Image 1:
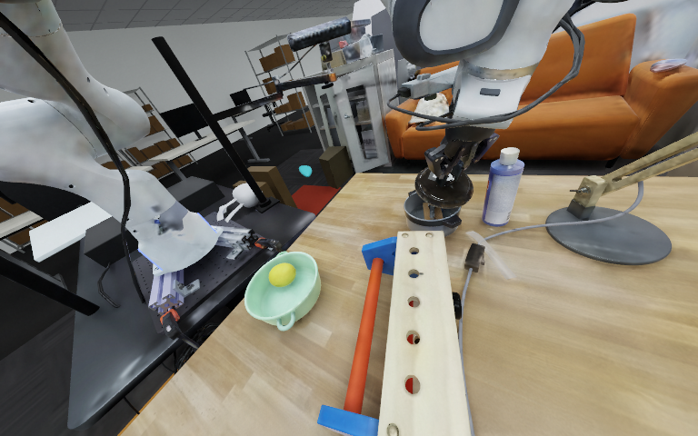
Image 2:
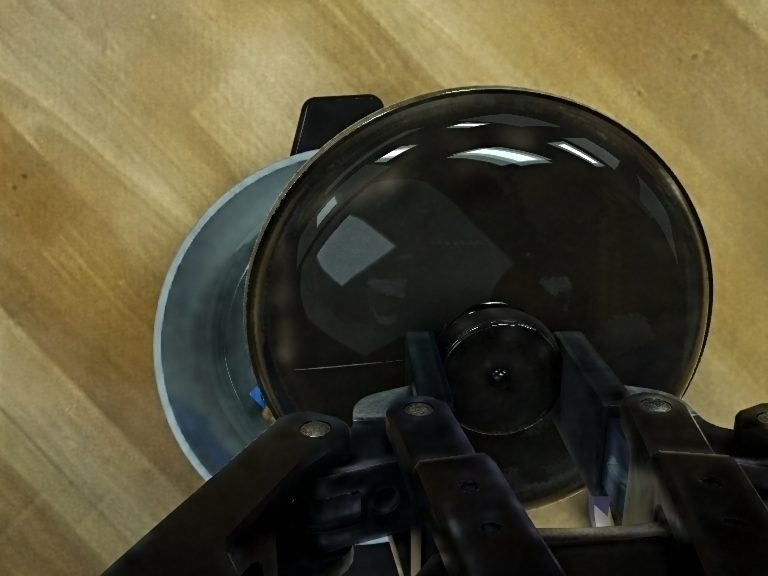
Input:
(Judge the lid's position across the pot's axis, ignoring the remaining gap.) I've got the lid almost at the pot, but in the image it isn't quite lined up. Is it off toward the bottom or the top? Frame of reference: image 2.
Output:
top
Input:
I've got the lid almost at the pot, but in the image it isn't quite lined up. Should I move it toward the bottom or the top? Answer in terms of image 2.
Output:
bottom
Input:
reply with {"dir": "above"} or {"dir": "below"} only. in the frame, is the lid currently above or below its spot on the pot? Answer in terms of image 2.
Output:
{"dir": "above"}
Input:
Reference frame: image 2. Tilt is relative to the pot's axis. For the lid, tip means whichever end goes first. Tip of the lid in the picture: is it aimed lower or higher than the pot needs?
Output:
higher
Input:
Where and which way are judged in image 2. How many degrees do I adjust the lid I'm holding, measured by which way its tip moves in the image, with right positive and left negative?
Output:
2°
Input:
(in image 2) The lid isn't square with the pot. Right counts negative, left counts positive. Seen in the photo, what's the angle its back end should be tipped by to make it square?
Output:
2°
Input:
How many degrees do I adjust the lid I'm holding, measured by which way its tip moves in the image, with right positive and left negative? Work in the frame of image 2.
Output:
2°
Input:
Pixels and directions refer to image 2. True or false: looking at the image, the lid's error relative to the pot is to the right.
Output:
True
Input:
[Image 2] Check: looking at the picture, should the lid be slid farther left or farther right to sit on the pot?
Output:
Farther left
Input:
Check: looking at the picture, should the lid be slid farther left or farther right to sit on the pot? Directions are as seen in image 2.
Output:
Farther left
